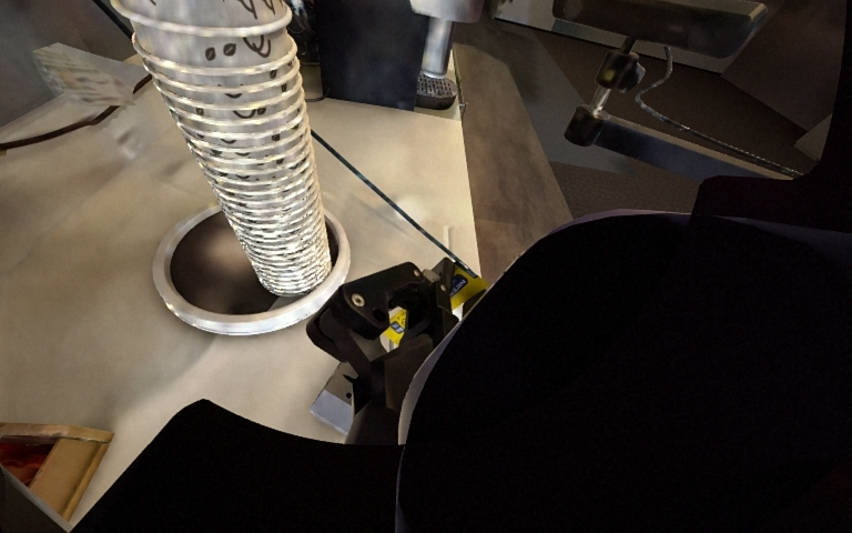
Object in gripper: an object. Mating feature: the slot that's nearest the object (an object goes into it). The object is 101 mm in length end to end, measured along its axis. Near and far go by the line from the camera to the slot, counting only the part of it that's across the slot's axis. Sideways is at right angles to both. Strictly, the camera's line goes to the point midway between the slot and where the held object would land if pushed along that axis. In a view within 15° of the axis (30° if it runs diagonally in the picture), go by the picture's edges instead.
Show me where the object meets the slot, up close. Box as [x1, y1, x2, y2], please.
[300, 220, 520, 440]
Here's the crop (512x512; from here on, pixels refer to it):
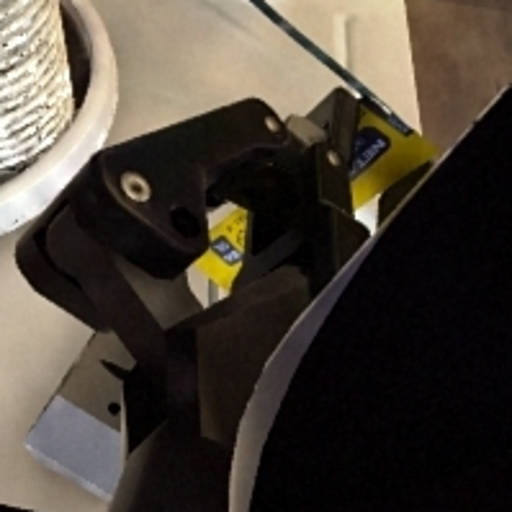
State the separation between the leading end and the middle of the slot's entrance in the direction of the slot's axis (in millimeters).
67.8 mm
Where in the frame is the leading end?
[210, 277]
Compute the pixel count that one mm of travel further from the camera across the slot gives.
2.1
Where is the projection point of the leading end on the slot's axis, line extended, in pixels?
[208, 281]
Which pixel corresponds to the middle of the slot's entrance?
[130, 378]
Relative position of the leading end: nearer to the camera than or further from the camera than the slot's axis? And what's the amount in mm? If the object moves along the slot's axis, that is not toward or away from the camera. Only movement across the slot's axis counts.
Further, 2.0 mm
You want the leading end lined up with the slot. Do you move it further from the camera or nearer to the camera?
Nearer
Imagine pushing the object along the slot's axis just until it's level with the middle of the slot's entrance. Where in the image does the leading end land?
[132, 375]
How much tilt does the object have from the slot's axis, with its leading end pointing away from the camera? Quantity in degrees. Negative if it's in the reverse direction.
2
